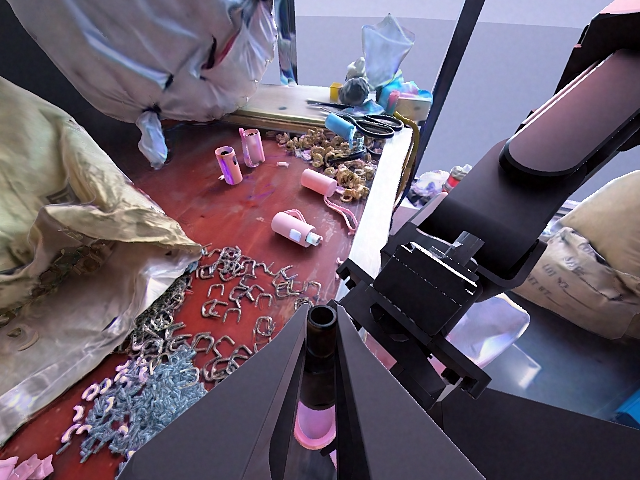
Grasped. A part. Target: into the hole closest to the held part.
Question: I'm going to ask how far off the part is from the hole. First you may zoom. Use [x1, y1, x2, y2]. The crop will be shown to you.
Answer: [230, 250, 440, 460]
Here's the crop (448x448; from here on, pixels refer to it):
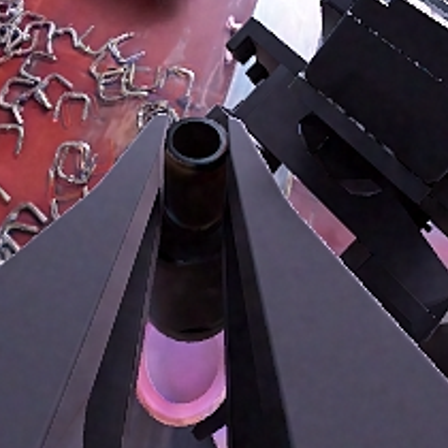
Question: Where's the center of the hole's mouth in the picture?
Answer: (181, 351)
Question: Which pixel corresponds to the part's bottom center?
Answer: (189, 284)
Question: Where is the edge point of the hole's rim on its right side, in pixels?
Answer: (230, 351)
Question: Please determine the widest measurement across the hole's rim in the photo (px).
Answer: 124
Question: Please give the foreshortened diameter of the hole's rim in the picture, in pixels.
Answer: 96
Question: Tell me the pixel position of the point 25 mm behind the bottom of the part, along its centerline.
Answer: (192, 223)
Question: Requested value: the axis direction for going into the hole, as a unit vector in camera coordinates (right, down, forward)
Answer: [-0.01, 0.64, 0.77]
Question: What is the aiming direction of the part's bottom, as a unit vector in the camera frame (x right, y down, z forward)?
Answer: [-0.03, 0.88, 0.47]
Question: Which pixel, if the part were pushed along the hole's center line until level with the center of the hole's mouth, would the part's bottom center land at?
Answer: (189, 295)
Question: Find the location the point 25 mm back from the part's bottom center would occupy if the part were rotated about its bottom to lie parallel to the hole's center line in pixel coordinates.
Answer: (190, 268)
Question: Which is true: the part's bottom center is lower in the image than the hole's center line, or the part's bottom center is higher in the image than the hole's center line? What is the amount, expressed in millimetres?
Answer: 13.2 mm higher
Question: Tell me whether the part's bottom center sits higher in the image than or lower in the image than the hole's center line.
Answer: higher
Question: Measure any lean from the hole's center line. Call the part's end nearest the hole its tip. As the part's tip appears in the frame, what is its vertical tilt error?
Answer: Tip tilted down
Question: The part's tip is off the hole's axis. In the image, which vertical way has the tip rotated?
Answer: Down
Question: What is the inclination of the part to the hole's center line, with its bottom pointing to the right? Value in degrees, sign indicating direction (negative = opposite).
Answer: -1.2
